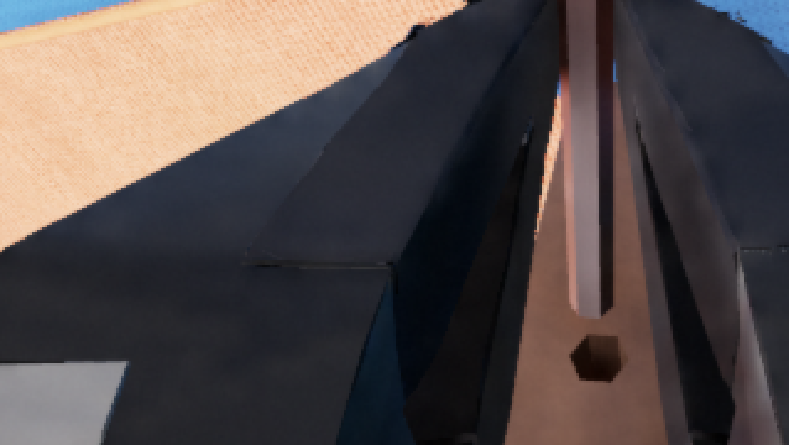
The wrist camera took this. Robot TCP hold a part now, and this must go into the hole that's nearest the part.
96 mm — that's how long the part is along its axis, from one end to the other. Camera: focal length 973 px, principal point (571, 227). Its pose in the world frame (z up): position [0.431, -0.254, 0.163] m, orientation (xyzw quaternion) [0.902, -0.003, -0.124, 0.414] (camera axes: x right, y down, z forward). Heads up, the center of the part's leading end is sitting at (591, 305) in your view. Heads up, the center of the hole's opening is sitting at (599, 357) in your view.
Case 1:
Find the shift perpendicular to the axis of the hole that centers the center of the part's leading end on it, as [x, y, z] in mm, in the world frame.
[-0.1, 0.0, 0.2]
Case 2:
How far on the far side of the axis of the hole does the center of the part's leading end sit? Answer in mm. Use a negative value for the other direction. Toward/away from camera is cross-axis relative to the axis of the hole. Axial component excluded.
0.2
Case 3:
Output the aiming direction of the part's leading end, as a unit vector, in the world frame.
[-0.06, -0.99, 0.13]
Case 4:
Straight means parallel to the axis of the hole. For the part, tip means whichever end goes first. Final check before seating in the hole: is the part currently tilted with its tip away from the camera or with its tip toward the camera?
It is tilted with its tip 6° toward the camera.
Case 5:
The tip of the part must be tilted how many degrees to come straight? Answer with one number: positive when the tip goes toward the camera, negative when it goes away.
-6°
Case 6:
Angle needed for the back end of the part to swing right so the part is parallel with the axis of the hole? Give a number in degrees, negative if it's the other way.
-5
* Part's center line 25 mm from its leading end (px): (590, 182)
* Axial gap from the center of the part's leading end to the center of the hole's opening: 14.6 mm
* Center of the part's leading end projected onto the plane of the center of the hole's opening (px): (599, 357)
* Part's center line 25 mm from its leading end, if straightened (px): (575, 197)
